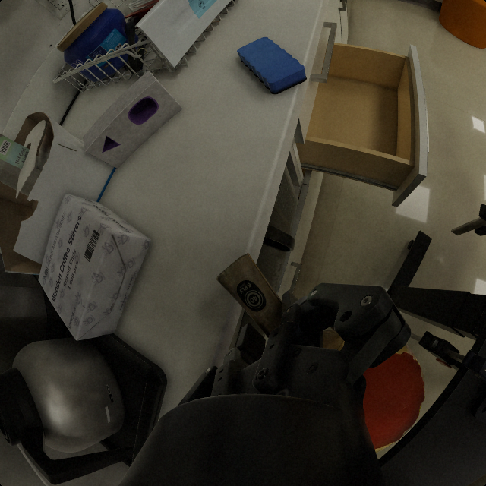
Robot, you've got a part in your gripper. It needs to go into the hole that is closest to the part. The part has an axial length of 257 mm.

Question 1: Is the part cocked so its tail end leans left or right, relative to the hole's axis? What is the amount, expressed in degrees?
right, 5.6°
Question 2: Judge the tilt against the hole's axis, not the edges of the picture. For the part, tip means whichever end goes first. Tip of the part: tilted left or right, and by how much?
Left by 5.6°
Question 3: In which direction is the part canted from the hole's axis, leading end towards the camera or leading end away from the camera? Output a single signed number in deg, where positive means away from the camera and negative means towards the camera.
-7.5
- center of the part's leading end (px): x=231, y=265
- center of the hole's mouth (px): x=143, y=110
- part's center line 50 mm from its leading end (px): x=269, y=314
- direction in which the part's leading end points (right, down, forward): [-0.60, -0.78, 0.16]
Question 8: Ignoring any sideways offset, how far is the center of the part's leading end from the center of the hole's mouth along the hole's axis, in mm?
Can't tell exactly at this size: roughly 237 to 273 mm. A closer look would help.
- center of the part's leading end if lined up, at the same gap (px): x=232, y=265
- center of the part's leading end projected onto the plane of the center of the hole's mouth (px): x=143, y=110
